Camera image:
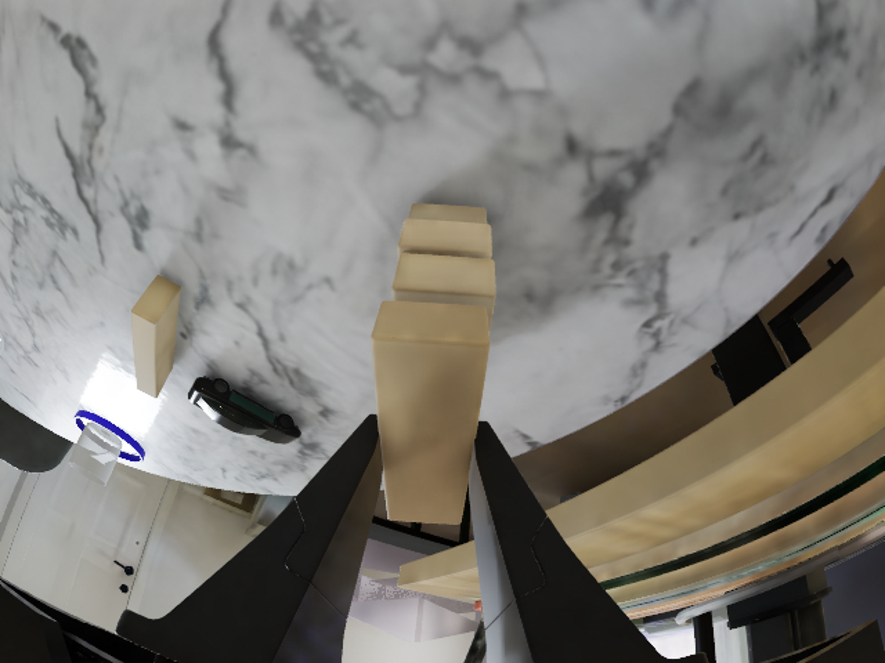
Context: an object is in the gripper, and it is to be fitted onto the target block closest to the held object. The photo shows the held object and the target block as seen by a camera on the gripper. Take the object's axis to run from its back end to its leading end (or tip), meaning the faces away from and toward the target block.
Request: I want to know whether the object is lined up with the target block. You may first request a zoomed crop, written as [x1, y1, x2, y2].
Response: [220, 150, 620, 550]
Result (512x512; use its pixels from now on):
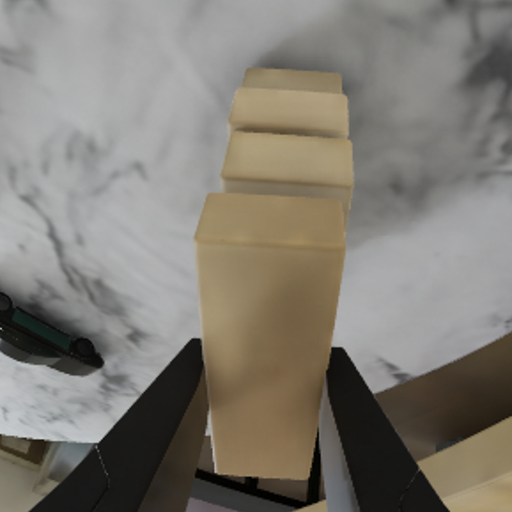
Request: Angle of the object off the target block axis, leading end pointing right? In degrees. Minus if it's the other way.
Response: -1.1
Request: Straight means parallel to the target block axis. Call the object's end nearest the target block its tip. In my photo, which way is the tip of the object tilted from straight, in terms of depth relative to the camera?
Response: Away from the camera
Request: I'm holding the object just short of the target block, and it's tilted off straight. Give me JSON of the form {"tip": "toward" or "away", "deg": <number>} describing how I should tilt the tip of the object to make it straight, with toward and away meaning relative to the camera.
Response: {"tip": "toward", "deg": 11.0}
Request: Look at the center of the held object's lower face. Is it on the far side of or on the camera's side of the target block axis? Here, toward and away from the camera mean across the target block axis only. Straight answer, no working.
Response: camera's side
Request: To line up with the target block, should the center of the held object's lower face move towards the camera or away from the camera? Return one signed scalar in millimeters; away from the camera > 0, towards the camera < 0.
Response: 3
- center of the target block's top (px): [280, 300]
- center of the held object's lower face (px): [268, 340]
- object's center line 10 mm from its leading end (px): [265, 376]
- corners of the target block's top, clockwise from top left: [217, 176], [356, 185], [321, 378], [233, 371]
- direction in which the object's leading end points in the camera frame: [0.03, -0.58, 0.82]
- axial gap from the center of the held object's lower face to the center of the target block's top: 13 mm
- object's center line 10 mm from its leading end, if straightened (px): [264, 381]
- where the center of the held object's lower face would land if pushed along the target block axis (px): [273, 292]
